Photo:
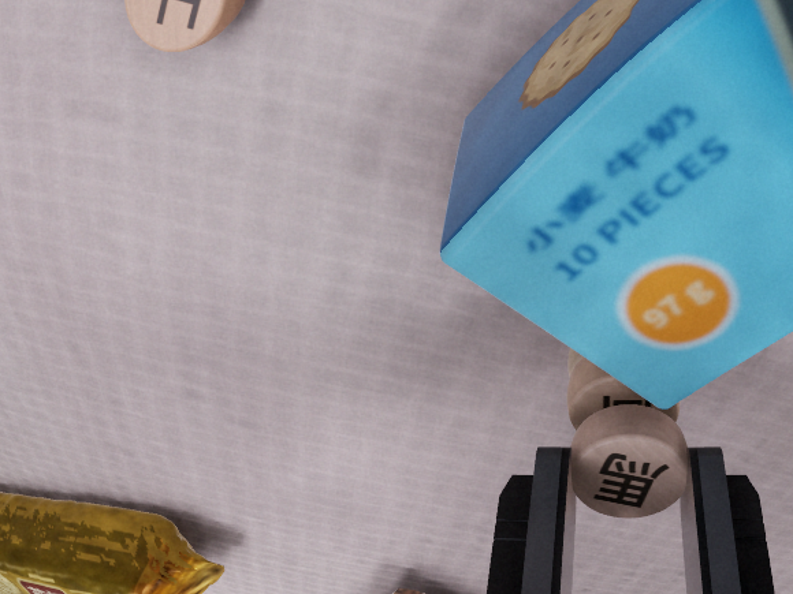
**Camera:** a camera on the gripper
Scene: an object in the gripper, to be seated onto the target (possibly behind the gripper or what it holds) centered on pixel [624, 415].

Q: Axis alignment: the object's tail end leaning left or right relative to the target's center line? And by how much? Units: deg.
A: Left, 2°
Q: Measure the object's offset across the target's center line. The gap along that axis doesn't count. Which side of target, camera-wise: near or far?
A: Far.
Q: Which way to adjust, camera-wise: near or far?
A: Near.
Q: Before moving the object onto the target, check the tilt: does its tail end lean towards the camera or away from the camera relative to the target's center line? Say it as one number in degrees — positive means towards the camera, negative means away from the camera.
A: 9
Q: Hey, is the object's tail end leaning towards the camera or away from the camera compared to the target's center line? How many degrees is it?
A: Towards, 9°
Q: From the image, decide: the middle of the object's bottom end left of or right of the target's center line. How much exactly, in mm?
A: Right, 0.5 mm
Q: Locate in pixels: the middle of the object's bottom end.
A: (628, 446)
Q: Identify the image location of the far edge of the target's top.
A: (626, 449)
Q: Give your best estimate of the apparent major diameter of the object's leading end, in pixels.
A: 114 px
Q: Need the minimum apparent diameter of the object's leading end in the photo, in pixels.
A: 84 px
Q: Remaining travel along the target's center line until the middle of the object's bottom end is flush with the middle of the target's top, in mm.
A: 6.5 mm
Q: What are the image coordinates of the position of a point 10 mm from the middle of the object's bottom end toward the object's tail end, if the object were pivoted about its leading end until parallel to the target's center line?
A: (630, 484)
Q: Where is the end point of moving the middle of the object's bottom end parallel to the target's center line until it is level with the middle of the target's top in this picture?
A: (627, 423)
